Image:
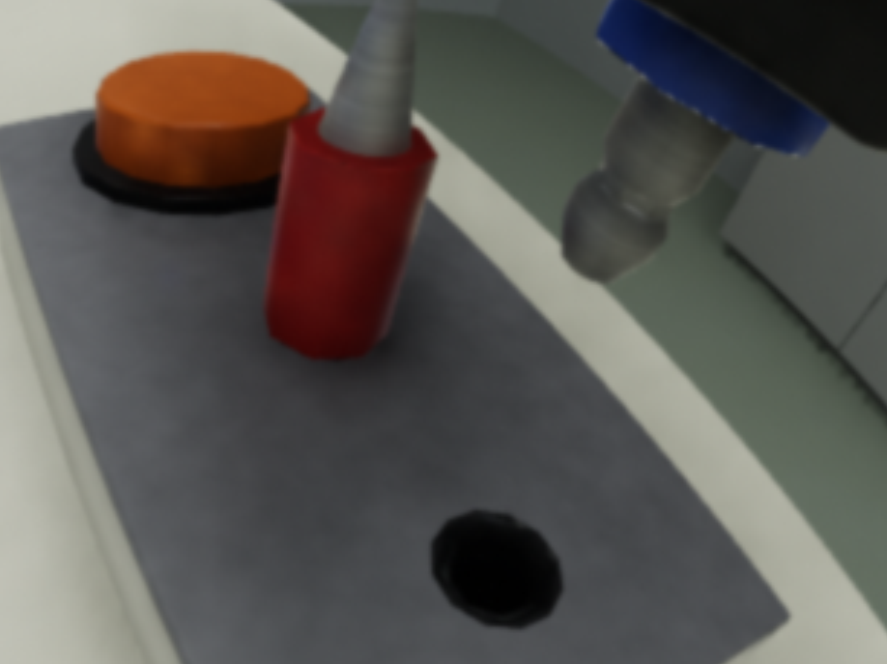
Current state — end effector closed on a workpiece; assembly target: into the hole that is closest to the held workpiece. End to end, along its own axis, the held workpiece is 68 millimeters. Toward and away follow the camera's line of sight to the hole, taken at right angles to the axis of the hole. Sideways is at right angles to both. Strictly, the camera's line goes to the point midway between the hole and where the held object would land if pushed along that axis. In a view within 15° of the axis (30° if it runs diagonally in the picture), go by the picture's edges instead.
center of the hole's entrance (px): [498, 566]
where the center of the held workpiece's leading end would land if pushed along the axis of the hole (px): [466, 520]

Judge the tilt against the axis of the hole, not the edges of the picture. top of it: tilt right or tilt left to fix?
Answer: left

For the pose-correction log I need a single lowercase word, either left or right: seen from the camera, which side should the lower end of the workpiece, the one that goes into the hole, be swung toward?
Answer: right

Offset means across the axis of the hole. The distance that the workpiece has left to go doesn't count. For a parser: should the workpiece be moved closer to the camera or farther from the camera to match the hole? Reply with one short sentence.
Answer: It should be moved closer to the camera.

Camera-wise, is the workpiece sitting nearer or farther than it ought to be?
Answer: farther
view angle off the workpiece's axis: 61°
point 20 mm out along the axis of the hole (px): [568, 445]
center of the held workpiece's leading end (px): [587, 265]
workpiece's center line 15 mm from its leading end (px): [680, 116]
